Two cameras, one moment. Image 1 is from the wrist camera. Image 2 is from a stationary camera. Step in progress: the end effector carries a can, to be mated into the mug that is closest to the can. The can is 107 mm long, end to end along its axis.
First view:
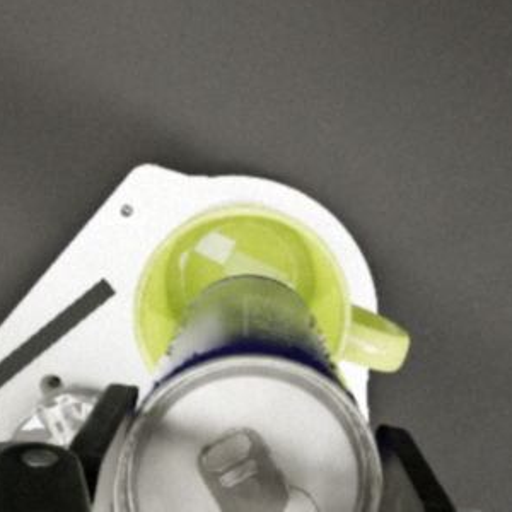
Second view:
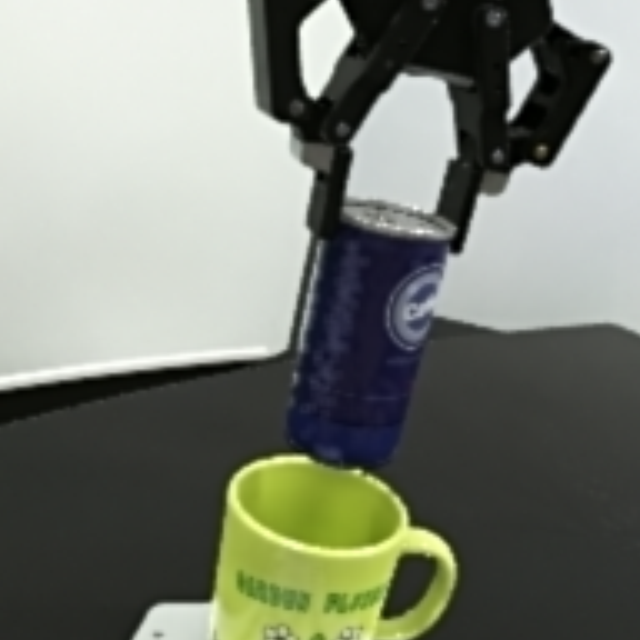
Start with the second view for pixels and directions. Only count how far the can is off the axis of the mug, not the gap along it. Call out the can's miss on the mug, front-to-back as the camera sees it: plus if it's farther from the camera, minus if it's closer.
-2.7 mm

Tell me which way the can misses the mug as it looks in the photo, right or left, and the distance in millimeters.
Right, 2.8 millimeters

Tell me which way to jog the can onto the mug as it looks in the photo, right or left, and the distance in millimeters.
Left, 2.8 millimeters
